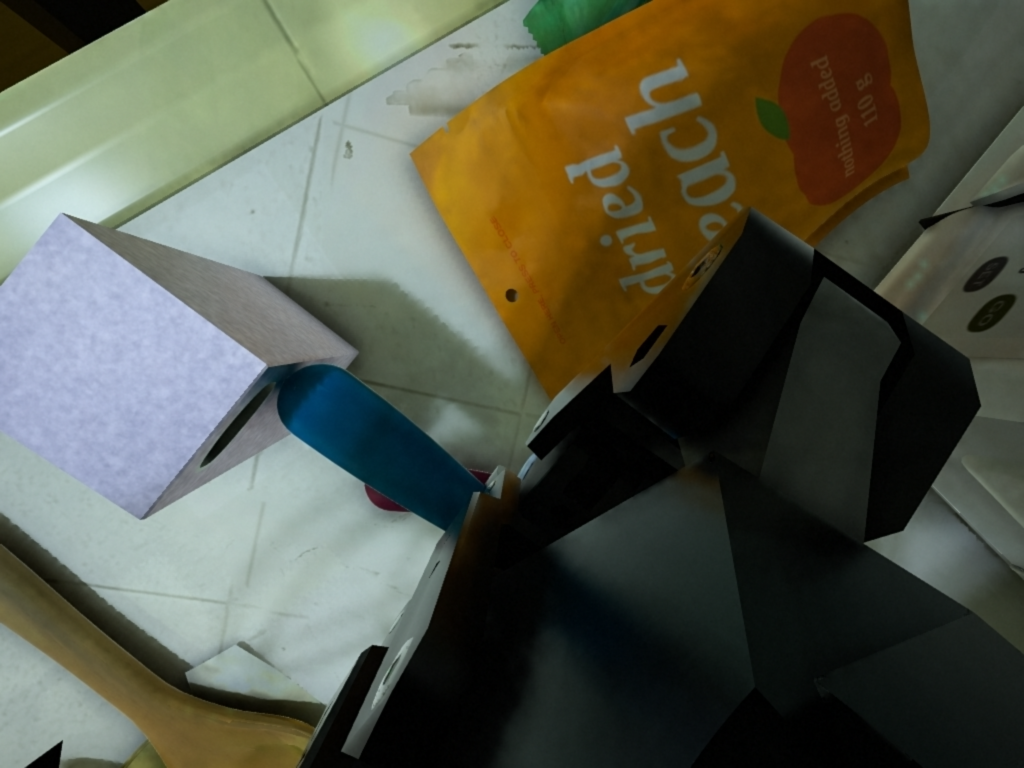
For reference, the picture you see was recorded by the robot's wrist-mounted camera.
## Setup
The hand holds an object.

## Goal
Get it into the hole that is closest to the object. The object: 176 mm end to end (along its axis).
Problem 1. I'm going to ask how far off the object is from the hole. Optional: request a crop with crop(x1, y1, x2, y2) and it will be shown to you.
crop(60, 190, 510, 640)
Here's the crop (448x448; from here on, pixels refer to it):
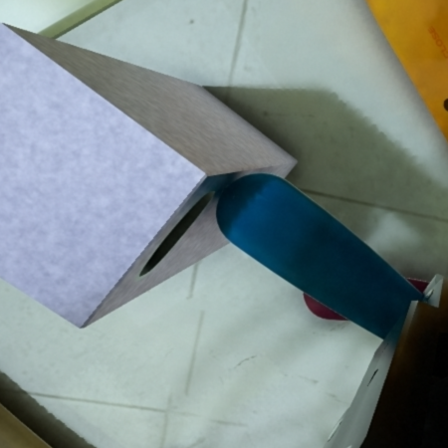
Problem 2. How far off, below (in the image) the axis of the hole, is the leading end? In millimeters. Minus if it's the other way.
-16.0
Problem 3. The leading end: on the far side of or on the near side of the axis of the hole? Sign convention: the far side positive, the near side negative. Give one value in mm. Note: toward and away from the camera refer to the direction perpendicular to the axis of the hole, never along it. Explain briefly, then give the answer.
Leading end at (226, 188), hole at (177, 233)
Gap along the axis ≈ 0.1 mm
Pushed straight in, it lands at (225, 188)
Its miss has a component of 3.9 px to the far side
Scale that way ≈ 0.87 px/mm
Offset = 3.9 / 0.87 = 4.5 mm
So: +4.5
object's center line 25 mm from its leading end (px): (301, 243)
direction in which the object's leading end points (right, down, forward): [-0.76, -0.63, -0.18]
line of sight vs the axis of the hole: 78°
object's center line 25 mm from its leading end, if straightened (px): (301, 243)
